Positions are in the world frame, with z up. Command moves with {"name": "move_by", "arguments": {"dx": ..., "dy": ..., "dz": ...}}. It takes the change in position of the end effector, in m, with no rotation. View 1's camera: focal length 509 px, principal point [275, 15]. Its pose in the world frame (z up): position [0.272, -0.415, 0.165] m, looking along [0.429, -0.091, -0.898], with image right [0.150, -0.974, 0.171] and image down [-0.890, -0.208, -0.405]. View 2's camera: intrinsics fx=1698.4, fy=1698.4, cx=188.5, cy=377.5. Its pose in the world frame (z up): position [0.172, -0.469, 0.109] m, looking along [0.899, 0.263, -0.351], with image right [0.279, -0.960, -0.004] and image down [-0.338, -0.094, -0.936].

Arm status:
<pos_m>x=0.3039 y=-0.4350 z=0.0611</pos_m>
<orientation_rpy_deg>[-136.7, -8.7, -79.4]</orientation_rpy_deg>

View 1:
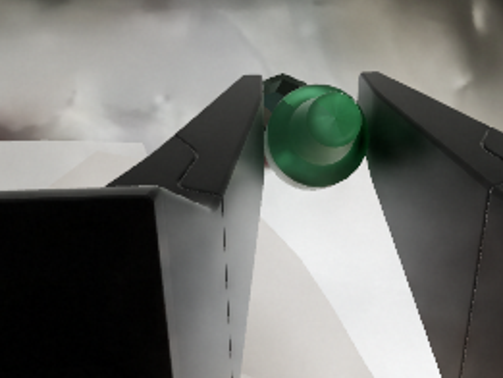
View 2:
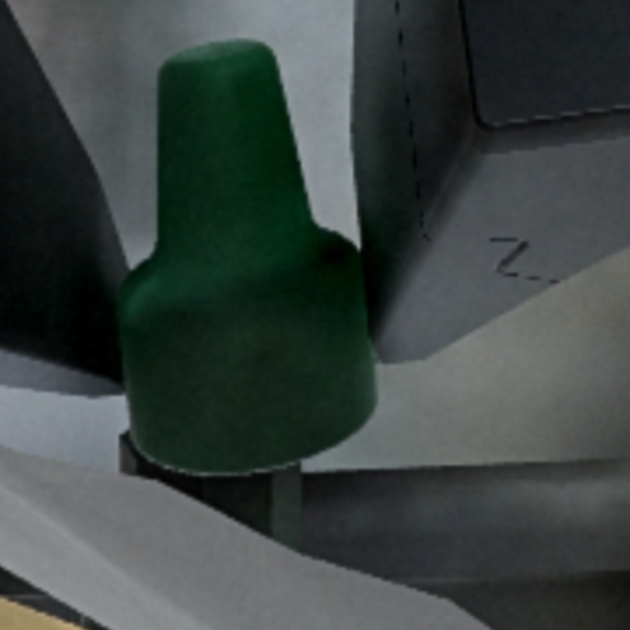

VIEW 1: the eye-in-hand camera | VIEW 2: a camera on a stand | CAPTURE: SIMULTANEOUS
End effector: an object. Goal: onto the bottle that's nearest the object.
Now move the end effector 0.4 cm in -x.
{"name": "move_by", "arguments": {"dx": -0.0040, "dy": 0.0000, "dz": 0.0000}}
